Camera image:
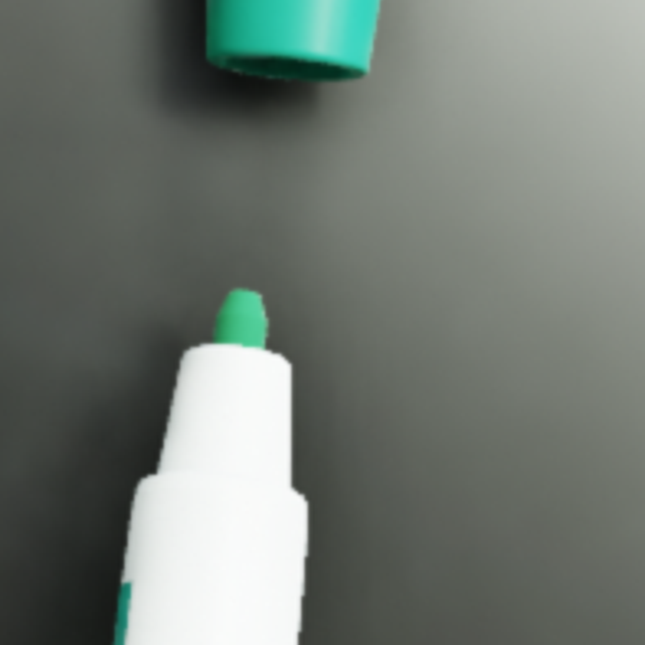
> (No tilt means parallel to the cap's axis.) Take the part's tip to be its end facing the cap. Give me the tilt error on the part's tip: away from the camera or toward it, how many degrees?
Away from the camera, 15.4°
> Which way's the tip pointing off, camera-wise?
Away from the camera.
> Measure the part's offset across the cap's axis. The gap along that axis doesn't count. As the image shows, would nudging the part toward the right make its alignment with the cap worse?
No
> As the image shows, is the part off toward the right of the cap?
No
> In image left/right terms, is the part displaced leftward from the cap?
Yes
